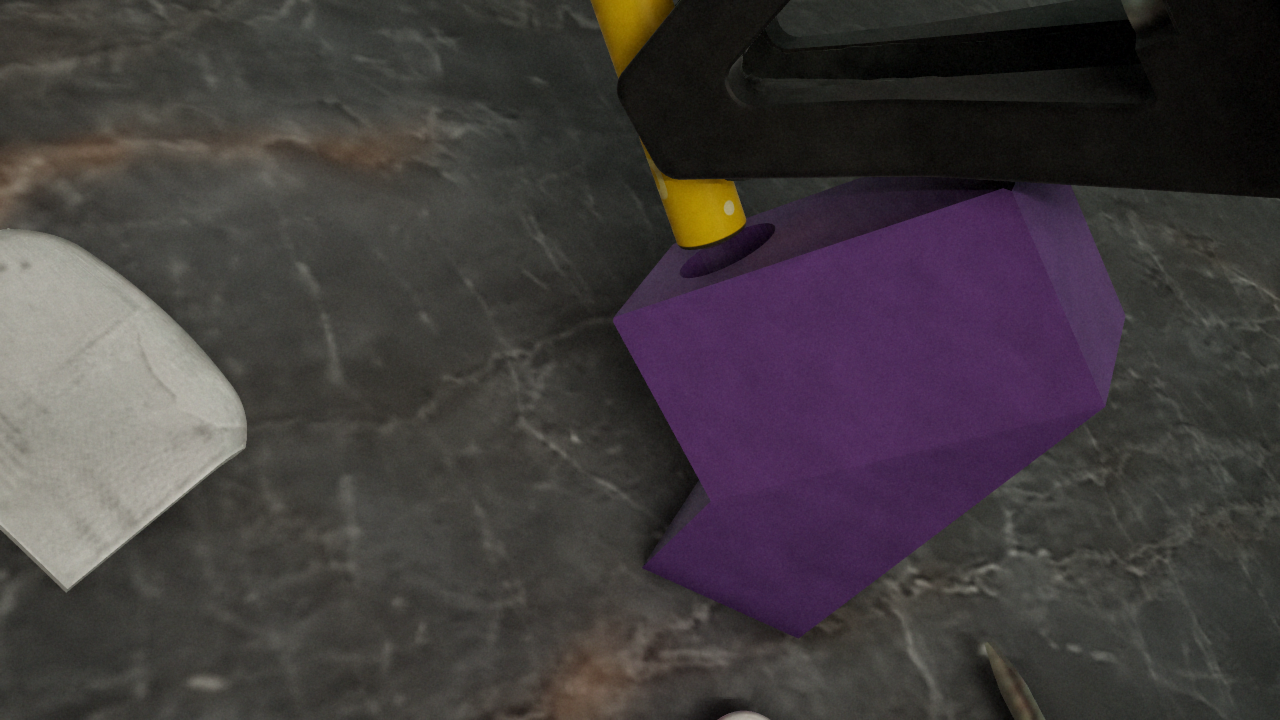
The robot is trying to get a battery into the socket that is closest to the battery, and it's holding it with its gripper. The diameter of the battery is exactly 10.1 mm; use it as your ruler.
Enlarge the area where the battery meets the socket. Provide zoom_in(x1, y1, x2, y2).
zoom_in(540, 0, 960, 420)
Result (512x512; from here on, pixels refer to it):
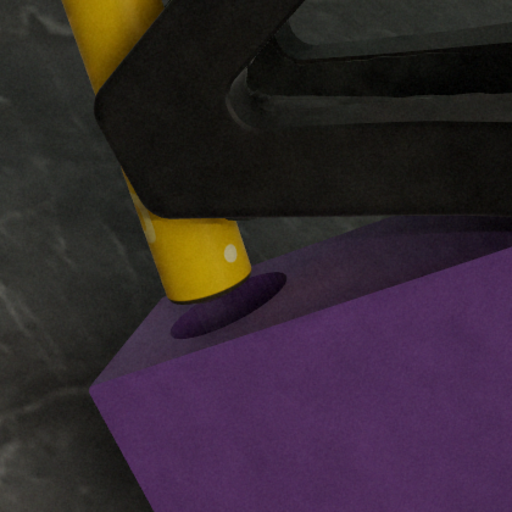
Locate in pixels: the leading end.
(212, 292)
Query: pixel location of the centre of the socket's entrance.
(228, 305)
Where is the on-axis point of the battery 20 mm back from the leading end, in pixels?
(155, 127)
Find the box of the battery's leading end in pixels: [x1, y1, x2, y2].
[170, 273, 254, 312]
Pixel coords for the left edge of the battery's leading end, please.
(170, 307)
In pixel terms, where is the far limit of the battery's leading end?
(207, 280)
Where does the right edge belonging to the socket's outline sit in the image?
(286, 275)
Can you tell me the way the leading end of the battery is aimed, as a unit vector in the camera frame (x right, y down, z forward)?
[0.33, 0.87, 0.36]
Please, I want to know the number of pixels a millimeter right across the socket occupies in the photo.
8.7
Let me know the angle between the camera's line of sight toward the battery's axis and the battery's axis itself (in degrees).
72.3 deg
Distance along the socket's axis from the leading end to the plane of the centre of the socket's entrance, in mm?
3.1 mm
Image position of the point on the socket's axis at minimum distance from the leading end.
(216, 282)
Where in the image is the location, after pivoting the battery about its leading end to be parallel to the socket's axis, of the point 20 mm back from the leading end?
(132, 135)
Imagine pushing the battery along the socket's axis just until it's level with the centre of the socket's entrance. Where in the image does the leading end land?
(224, 315)
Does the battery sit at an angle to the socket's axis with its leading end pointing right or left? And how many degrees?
Left, 7.6 deg
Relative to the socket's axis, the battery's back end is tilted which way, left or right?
Right
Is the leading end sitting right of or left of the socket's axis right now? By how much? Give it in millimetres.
Left, 0.9 mm
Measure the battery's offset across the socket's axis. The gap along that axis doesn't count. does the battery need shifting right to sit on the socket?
yes
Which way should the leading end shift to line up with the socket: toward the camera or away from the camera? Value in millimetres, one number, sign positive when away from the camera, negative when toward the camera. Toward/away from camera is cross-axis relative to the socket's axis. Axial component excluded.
3.2
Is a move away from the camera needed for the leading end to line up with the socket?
Yes
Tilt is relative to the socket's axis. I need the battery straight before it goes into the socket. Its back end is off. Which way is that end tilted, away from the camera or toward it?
Toward the camera.
